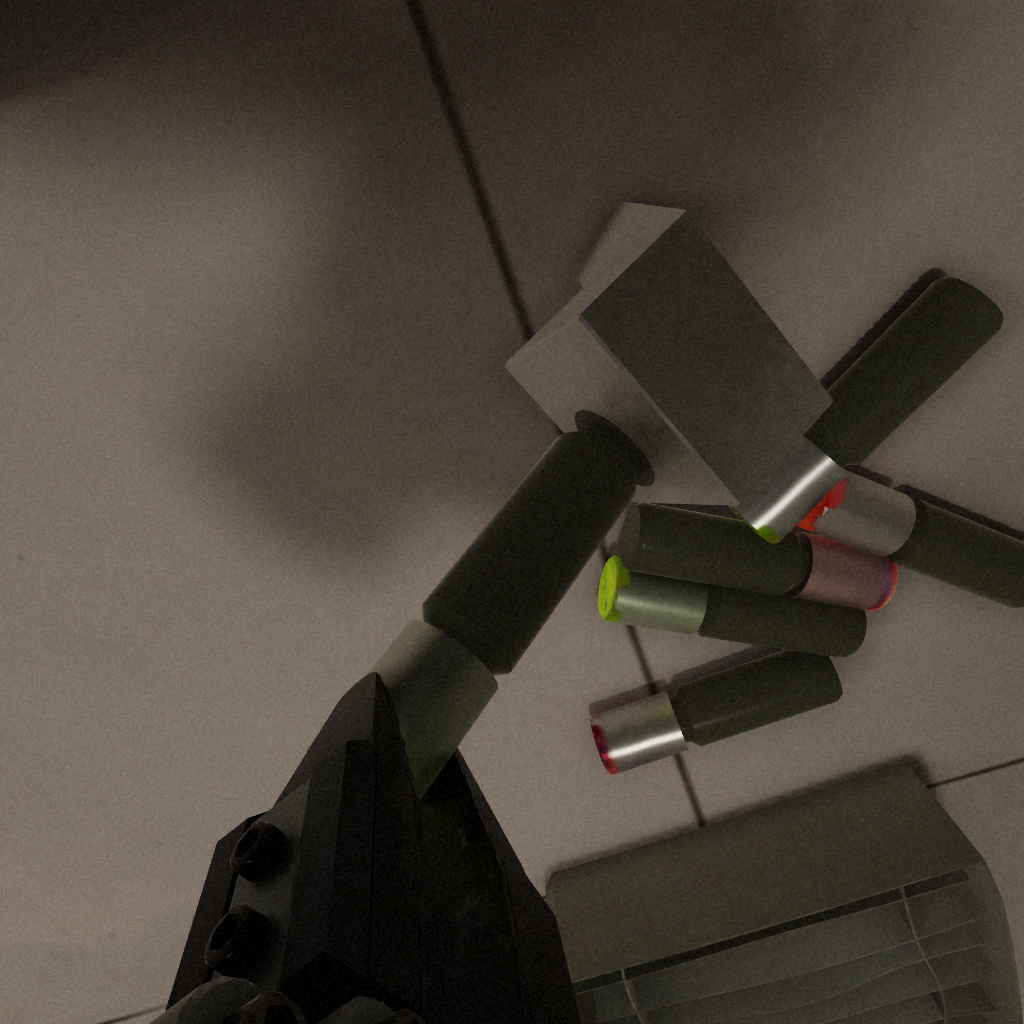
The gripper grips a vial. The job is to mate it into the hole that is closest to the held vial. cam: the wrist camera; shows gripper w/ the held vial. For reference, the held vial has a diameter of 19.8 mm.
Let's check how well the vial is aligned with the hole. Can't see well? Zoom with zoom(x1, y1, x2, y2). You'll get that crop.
zoom(330, 240, 830, 740)
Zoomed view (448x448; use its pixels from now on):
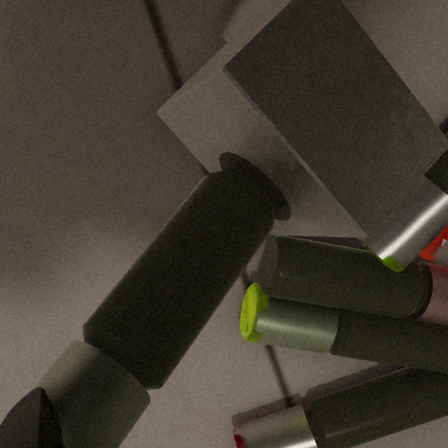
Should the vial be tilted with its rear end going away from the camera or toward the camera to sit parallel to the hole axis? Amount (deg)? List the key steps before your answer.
If it were straight, the vial would be seen about 72° from end-on
It's seen about 56° from end-on
Its rear end leans 72 - 56 = 16° toward the camera, so its leading end points away from the camera
Answer: Away, 16°
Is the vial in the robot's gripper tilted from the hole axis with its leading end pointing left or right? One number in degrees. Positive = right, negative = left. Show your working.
Leading end at (240, 199)
50 mm back along its center line: (112, 369)
If it were straight, that would be at (87, 358)
The difference has a component of 24.4 px right
At about 4.82 px/mm, that's 24.4 / 4.82 = 5.1 mm
Its rear end leans asin(5.1 / 50) = 6° that way, so its leading end points left
Answer: -6
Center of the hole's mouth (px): (254, 187)
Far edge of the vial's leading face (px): (225, 216)
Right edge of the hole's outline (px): (288, 219)
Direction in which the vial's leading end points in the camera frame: [0.56, -0.70, 0.44]
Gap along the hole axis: 3.9 mm
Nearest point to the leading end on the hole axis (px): (242, 199)
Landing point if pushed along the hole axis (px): (251, 188)
